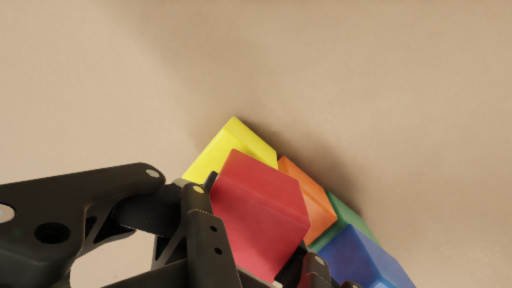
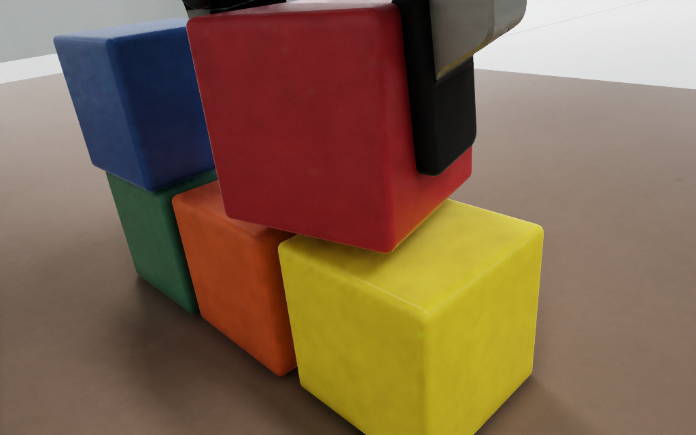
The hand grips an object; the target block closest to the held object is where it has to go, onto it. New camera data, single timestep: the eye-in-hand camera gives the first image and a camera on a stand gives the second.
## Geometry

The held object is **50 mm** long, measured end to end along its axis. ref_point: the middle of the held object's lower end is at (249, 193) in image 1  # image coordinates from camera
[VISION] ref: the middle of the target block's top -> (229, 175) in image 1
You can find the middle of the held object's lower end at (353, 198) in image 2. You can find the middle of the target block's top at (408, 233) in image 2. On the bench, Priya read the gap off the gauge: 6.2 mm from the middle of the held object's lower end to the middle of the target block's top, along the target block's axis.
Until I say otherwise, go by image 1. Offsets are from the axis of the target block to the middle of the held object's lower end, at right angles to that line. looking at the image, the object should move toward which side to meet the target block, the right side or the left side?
the left side

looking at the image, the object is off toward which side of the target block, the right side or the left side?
the right side

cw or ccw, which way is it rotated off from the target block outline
ccw

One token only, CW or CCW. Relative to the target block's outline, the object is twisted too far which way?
CCW

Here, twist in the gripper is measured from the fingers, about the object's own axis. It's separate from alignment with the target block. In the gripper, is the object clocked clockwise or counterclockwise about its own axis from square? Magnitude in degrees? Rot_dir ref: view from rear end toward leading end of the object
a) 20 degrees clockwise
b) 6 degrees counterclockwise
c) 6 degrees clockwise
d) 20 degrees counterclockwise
b

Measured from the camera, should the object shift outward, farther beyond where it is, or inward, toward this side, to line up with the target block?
Inward
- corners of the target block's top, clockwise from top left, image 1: (223, 126), (279, 173), (234, 219), (180, 178)
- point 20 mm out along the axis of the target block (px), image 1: (224, 188)
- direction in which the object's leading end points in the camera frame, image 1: [0.05, -0.27, 0.96]
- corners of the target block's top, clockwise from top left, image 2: (274, 242), (399, 182), (546, 224), (423, 316)
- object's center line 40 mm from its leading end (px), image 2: (339, 45)
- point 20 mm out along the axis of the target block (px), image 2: (405, 160)
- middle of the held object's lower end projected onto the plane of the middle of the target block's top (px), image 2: (355, 218)
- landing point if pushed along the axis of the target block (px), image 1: (250, 189)
